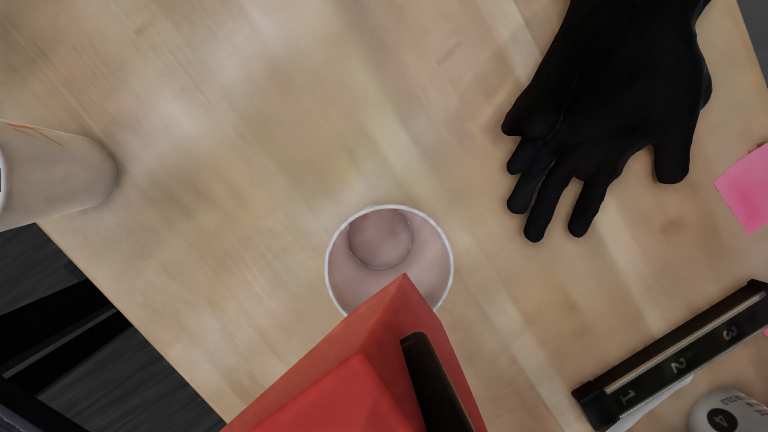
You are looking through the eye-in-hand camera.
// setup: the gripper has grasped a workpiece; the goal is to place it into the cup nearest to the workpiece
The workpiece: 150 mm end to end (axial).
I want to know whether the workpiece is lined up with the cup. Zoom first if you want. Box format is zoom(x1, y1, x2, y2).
zoom(210, 32, 610, 432)
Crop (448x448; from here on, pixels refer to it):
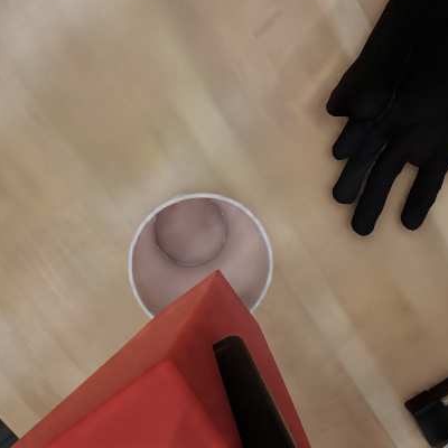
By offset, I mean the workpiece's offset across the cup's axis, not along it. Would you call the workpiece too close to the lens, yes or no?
No
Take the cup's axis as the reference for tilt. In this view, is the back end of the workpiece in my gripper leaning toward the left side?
Yes
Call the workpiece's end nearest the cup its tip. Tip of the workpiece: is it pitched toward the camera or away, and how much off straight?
Away, 19°
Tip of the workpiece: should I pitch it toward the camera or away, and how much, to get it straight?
Toward, 19°
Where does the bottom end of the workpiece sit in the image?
(210, 317)
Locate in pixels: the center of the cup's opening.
(201, 267)
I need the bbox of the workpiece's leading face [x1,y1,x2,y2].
[161, 268, 260, 369]
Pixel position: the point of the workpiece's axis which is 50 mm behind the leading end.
(202, 344)
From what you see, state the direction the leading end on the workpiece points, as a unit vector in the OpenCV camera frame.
[0.10, 0.13, 0.99]
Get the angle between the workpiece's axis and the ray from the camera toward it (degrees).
11°
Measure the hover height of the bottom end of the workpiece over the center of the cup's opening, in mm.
9.4 mm
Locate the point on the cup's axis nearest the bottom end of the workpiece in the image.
(203, 273)
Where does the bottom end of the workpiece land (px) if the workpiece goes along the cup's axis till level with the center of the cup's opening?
(207, 309)
